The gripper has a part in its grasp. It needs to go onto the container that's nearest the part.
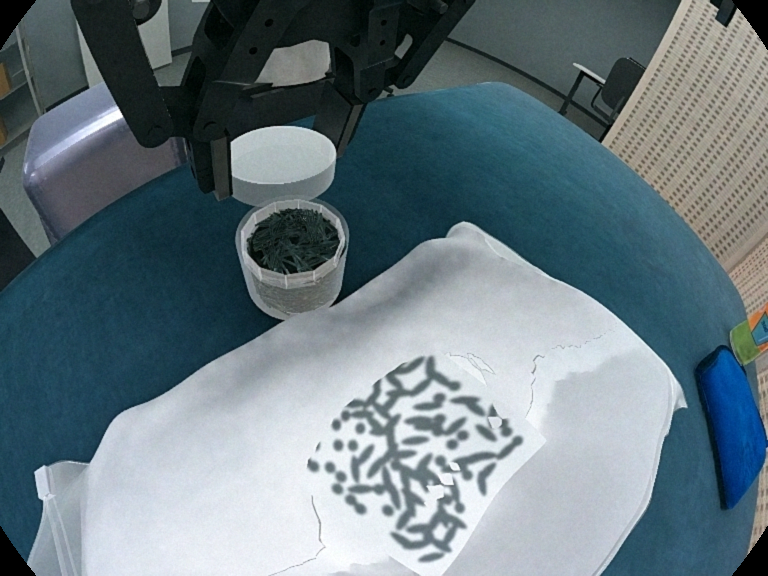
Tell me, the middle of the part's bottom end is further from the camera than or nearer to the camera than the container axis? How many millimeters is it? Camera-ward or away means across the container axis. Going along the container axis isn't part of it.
further, 30.2 mm
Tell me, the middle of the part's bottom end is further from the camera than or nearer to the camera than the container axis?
further
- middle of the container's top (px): (292, 233)
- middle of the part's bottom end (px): (278, 171)
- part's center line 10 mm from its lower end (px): (278, 154)
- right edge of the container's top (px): (343, 230)
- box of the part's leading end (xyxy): [224, 144, 333, 207]
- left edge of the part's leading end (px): (224, 176)
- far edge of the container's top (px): (289, 199)
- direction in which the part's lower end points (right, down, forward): [-0.19, 0.57, 0.80]
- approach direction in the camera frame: [-0.20, 0.55, 0.81]
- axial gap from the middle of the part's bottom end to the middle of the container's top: 12.8 mm
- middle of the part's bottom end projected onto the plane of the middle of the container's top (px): (279, 191)
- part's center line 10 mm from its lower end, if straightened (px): (278, 154)
